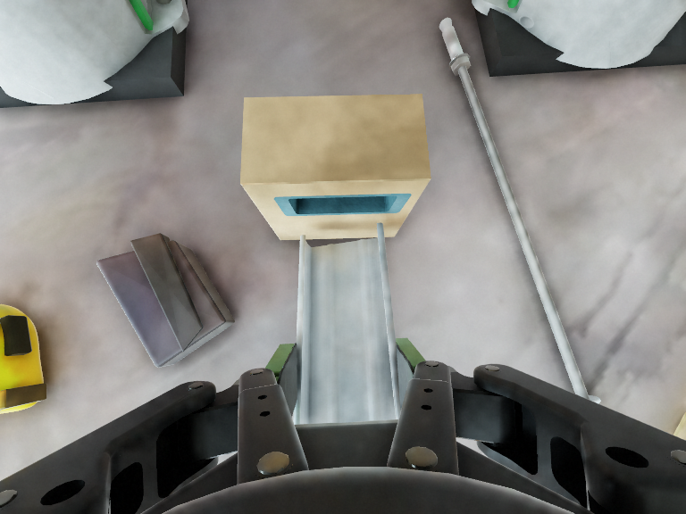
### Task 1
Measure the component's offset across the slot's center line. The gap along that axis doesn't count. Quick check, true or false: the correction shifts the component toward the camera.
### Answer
True
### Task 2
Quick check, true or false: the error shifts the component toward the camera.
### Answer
False
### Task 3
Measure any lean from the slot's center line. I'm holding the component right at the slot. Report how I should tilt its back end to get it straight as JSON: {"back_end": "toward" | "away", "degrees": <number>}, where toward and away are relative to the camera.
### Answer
{"back_end": "away", "degrees": 14}
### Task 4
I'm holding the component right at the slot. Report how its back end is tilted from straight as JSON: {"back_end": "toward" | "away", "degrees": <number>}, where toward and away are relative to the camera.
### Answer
{"back_end": "toward", "degrees": 14}
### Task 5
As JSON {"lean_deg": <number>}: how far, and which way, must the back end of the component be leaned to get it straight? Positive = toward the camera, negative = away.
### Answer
{"lean_deg": -14}
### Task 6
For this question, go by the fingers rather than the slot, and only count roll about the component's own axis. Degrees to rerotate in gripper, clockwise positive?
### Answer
+13°
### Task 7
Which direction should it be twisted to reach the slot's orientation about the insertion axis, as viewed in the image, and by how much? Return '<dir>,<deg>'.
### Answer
clockwise,14
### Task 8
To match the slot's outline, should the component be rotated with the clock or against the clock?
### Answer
with
